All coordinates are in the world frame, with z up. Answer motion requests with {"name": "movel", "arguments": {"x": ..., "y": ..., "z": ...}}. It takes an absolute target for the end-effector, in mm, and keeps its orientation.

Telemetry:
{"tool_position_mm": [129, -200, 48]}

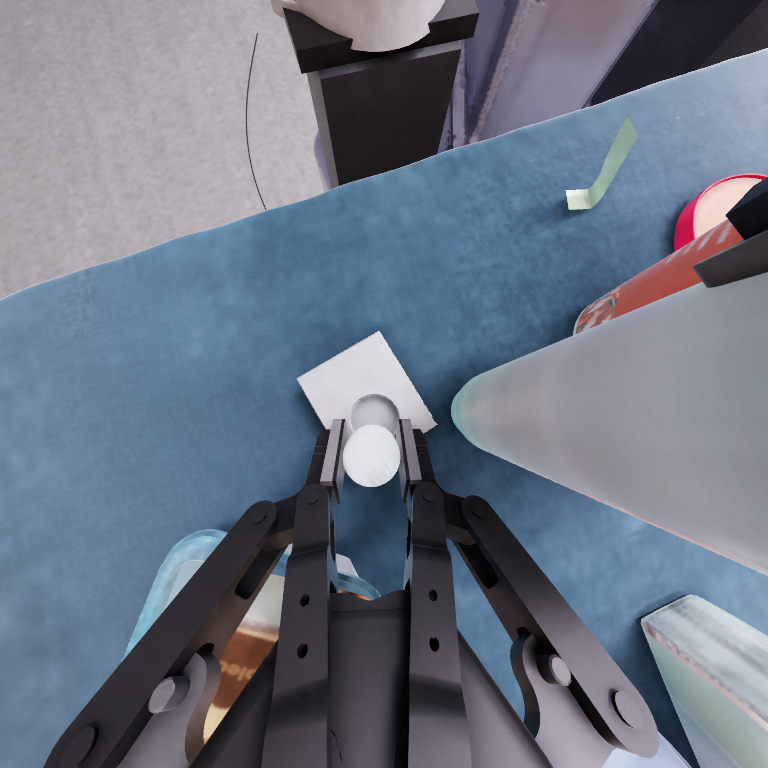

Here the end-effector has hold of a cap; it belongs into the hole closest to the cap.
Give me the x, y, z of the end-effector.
[129, -200, 48]
